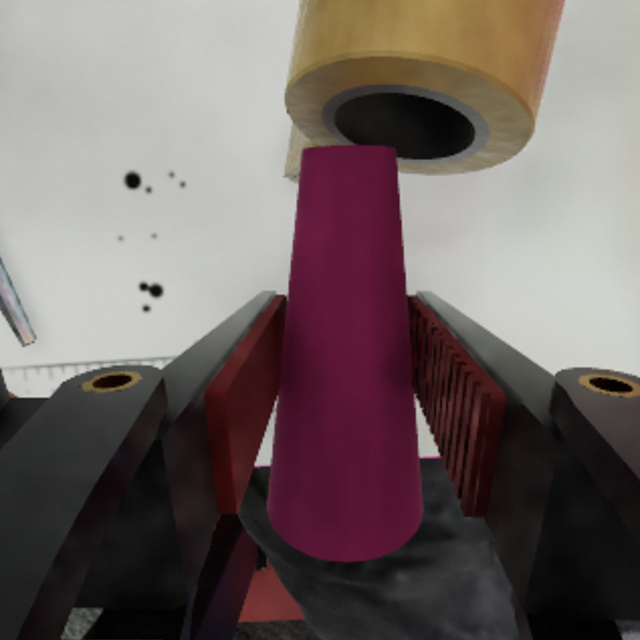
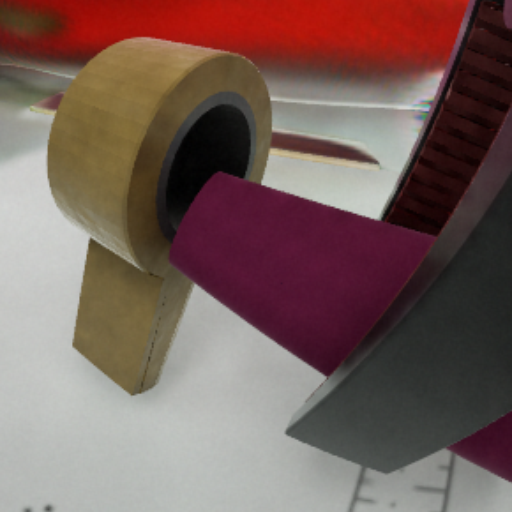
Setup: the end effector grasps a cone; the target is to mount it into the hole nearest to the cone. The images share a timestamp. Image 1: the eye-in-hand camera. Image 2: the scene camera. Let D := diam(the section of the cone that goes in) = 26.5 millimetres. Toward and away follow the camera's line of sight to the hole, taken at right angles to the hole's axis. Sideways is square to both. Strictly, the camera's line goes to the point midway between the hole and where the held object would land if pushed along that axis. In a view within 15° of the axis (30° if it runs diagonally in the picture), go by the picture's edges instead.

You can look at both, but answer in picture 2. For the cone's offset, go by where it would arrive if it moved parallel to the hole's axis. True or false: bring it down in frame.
False
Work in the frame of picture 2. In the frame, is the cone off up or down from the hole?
down
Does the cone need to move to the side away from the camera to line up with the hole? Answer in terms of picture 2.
Yes
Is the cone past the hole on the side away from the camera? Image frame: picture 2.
No
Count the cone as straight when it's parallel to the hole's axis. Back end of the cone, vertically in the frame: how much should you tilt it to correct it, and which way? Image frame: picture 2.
4°, up
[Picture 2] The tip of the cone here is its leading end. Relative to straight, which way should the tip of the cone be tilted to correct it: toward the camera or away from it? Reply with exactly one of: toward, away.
away
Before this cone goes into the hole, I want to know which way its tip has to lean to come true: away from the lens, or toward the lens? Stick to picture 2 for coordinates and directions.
Away from the lens
